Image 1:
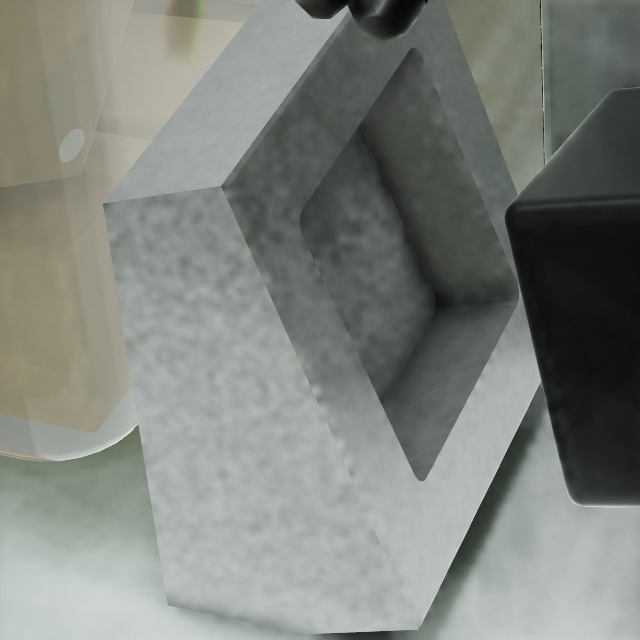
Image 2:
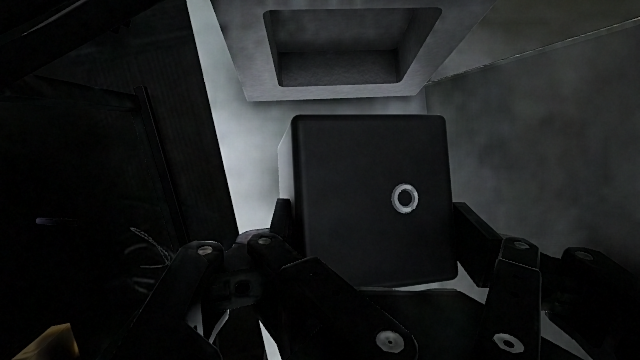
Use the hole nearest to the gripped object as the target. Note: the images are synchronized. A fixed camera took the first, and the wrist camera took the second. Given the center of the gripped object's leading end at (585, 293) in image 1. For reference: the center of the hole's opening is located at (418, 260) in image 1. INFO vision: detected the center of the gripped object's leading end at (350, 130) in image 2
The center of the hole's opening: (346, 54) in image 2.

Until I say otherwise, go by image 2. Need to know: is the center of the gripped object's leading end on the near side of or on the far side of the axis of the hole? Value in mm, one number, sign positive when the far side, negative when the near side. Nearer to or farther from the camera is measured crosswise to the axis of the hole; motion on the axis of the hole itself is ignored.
14.6
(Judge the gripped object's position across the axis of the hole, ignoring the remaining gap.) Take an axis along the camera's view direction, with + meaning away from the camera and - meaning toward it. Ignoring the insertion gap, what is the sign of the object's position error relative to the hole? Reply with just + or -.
+
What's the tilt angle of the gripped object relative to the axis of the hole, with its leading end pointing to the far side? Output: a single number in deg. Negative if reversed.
-4
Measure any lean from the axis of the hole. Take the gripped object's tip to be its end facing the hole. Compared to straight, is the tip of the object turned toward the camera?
Yes
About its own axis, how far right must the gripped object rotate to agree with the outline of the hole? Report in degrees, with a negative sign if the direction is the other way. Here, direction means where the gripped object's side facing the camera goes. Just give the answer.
-10
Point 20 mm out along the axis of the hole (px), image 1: (498, 250)
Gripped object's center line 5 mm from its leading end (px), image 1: (607, 292)
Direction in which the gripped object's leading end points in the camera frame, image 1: [-0.89, 0.04, 0.45]
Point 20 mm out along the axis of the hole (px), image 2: (349, 92)
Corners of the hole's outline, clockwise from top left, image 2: (262, 10), (452, 6), (399, 83), (274, 87)
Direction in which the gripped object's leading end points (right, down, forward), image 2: [-0.07, -1.00, 0.07]
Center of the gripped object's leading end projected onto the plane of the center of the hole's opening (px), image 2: (345, 68)
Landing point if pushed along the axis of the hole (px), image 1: (442, 309)
